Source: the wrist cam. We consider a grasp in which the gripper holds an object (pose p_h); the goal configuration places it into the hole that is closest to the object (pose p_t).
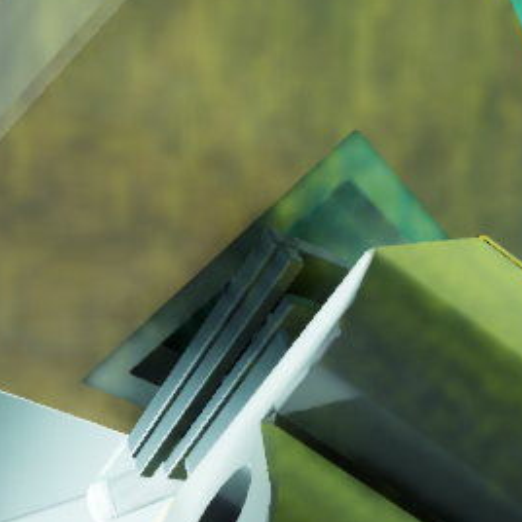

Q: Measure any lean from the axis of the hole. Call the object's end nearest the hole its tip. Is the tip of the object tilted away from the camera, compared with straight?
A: Yes
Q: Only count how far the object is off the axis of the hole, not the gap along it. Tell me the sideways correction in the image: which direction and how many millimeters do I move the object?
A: Right, 4.4 mm
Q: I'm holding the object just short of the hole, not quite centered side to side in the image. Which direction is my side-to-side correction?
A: Rightward.
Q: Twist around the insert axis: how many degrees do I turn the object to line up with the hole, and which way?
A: 15.7°, clockwise
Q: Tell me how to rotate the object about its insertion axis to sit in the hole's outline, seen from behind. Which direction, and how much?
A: Clockwise, 15.7 degrees
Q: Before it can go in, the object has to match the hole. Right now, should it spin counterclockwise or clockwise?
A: clockwise
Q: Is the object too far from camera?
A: No
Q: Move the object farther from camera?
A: Yes
